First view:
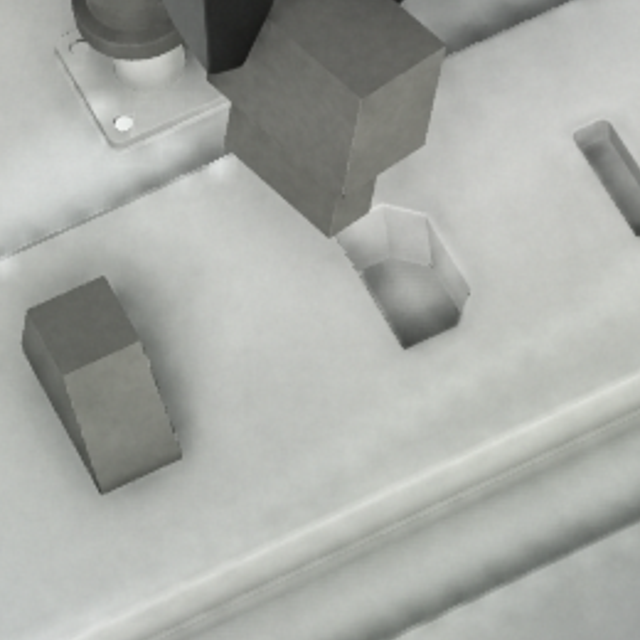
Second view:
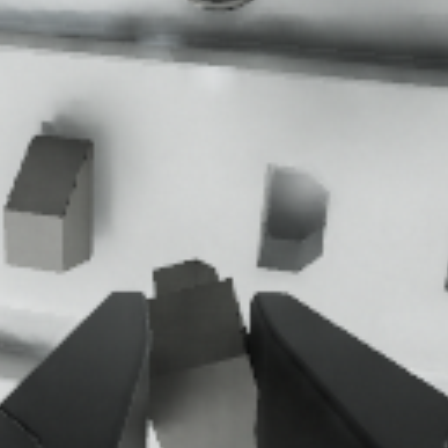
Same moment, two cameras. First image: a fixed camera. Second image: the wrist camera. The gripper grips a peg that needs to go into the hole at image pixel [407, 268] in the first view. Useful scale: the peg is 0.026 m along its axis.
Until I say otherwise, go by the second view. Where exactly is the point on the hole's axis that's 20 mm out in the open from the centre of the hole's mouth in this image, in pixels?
(282, 285)
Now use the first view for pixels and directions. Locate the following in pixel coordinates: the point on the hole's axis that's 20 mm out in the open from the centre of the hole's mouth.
(392, 166)
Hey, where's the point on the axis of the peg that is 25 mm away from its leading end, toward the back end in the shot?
(333, 17)
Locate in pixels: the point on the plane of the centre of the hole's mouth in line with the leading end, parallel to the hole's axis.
(327, 316)
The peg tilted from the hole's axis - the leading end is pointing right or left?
left
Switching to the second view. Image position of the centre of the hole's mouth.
(293, 221)
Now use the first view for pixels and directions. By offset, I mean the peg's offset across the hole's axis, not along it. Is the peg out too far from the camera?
No
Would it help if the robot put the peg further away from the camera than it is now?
Yes
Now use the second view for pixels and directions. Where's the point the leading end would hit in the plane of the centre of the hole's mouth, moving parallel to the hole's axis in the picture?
(226, 219)
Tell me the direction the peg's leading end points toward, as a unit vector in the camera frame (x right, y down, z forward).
[0.00, -0.45, 0.89]
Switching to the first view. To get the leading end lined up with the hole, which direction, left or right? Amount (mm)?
right, 9.6 mm
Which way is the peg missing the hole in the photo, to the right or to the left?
It's missing it to the left.
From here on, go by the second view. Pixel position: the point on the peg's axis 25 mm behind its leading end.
(214, 436)
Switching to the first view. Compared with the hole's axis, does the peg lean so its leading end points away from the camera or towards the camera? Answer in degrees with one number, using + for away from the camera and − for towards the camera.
-4
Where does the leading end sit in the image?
(303, 174)
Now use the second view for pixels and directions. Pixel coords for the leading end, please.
(197, 312)
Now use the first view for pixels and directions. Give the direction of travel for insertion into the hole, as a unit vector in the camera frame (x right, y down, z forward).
[0.09, 0.58, 0.81]
